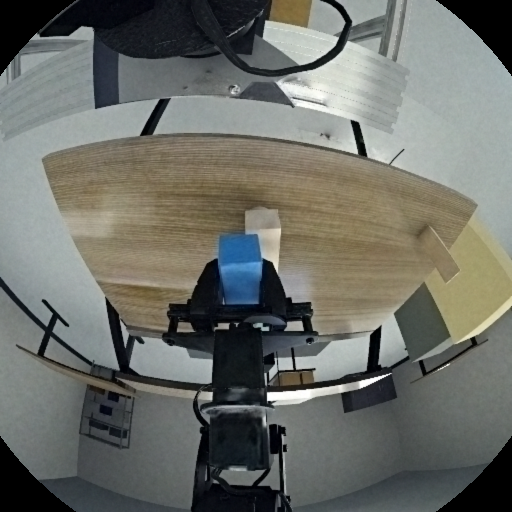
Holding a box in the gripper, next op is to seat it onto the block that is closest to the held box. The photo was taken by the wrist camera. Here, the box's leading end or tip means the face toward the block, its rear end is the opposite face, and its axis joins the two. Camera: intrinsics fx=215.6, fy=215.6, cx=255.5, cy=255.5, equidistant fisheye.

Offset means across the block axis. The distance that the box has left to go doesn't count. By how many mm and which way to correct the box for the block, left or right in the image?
21 mm right

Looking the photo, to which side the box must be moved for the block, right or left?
Right

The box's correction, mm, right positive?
21 mm

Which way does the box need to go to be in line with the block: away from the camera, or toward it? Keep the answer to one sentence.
It needs to go away from the camera.

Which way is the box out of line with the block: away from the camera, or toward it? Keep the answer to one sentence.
It is out of line toward the camera.

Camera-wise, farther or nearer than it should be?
Nearer

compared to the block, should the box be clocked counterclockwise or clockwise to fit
counterclockwise

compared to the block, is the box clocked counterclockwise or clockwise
clockwise

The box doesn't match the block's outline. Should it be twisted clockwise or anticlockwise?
anticlockwise
